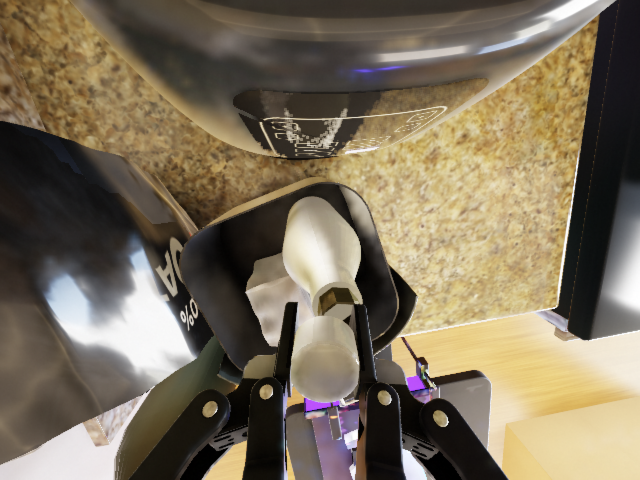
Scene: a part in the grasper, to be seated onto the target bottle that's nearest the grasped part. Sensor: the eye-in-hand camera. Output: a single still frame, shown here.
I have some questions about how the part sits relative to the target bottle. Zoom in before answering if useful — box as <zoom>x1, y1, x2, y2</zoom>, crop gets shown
<zoom>230, 260, 400, 430</zoom>
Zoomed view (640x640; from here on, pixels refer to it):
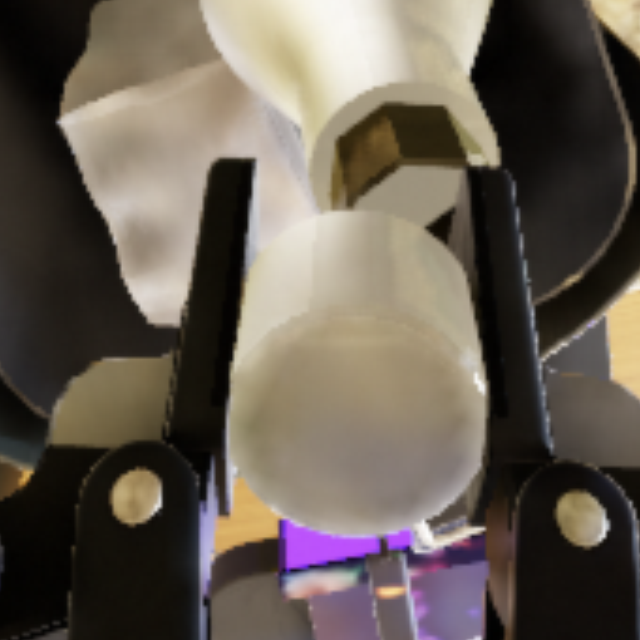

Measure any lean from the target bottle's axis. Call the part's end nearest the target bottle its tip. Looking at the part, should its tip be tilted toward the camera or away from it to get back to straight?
toward

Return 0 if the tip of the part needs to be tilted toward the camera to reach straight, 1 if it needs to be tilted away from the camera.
0

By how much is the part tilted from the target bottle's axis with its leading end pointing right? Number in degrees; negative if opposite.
5

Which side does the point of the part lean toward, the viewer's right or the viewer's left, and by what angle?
The viewer's right, 5°

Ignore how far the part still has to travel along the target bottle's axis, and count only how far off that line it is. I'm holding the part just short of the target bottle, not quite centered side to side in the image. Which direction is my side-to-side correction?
Rightward.
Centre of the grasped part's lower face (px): (356, 318)
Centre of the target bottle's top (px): (423, 232)
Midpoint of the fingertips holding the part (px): (356, 200)
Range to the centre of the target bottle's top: 14.4 cm
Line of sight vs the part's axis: 34 degrees
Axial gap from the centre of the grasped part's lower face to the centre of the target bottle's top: 13 mm
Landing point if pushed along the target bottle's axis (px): (346, 256)
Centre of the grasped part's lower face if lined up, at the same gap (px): (441, 291)
